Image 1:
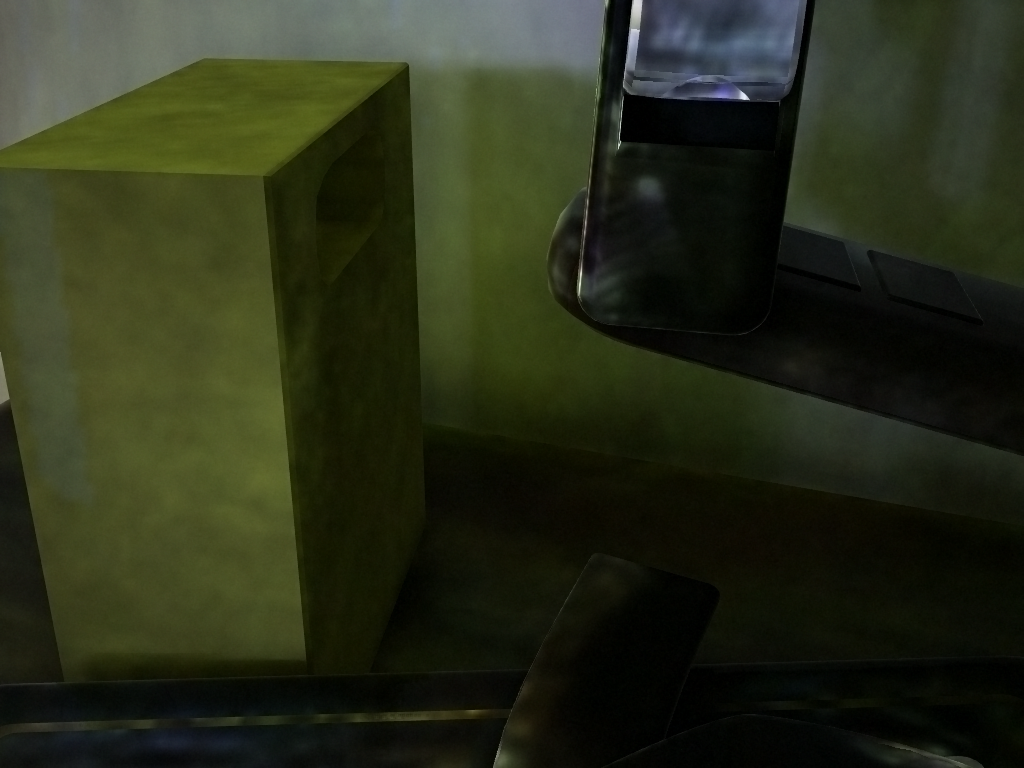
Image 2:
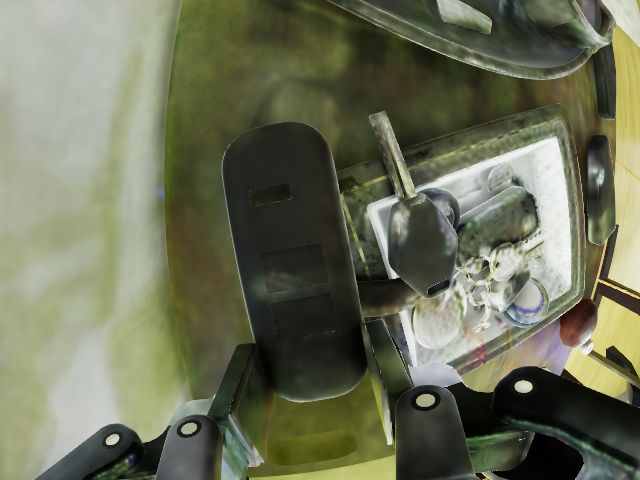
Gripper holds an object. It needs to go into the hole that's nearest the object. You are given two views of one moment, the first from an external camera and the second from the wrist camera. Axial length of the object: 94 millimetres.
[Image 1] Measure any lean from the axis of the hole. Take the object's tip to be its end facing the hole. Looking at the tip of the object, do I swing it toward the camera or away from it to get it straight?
Away

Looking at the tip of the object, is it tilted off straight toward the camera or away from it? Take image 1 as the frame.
Toward

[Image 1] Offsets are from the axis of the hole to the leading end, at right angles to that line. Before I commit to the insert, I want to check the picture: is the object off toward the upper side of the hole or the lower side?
It's off toward the lower side in the picture.

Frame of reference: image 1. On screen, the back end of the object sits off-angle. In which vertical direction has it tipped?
Down

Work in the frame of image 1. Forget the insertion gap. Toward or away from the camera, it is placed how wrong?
Too much toward the camera

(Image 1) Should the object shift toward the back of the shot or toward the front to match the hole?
Toward the back

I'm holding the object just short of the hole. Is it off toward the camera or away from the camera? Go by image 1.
It's off toward the camera.
